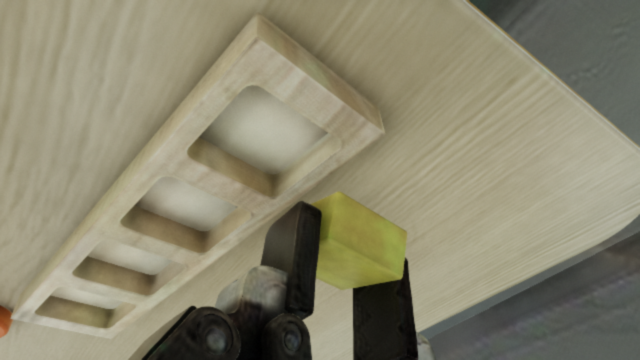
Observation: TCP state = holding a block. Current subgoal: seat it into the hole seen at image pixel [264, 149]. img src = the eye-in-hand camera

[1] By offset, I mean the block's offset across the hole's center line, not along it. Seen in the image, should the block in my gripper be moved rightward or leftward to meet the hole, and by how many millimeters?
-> Leftward, 25.9 mm
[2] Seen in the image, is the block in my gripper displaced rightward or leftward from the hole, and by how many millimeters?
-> Rightward, 25.9 mm
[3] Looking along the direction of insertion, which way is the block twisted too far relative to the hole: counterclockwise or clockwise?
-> counterclockwise
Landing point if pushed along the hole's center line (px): (339, 182)
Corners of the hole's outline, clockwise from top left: (251, 80), (345, 144), (273, 200), (180, 154)
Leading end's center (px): (345, 222)
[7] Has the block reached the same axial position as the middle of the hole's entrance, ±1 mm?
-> No
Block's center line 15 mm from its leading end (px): (337, 262)
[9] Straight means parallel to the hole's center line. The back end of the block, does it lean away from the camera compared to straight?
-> Yes
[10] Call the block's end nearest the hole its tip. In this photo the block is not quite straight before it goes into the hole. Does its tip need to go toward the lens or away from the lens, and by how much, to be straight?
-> Away from the lens, 9°
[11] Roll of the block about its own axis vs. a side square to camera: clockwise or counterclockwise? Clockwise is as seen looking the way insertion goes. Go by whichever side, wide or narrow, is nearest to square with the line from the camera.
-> Clockwise
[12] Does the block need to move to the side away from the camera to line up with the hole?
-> No
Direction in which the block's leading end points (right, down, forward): [0.21, -0.83, 0.52]
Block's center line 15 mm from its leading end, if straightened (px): (350, 260)
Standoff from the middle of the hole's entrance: 1.82 cm
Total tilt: 19 degrees
